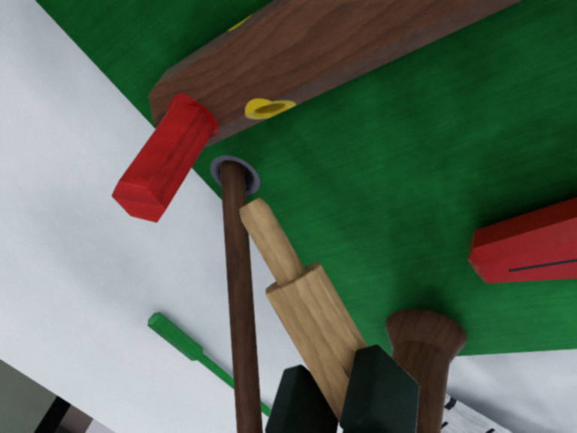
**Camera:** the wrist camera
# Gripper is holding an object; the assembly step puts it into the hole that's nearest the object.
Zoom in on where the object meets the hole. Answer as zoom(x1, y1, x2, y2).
zoom(80, 70, 390, 380)
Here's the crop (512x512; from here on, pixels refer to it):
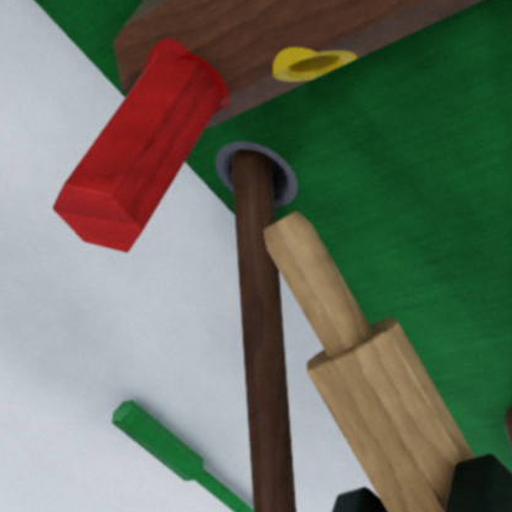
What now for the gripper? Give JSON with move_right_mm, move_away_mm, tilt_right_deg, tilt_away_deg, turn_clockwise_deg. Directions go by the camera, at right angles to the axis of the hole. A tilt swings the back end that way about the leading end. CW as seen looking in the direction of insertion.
{"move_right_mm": 10.6, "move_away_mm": 4.9, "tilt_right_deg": -18, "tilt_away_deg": -8, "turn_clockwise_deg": 0}
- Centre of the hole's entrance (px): [314, 66]
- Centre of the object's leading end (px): [279, 219]
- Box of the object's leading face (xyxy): [260, 208, 299, 230]
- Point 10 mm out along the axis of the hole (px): [327, 125]
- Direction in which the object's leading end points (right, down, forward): [-0.49, -0.87, -0.06]
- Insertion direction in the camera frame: [-0.21, -0.97, 0.09]
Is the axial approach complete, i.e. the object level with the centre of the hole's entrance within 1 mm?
No
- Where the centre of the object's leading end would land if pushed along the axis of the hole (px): [248, 70]
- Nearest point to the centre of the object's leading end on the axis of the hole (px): [346, 209]
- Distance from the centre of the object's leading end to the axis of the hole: 11.6 mm
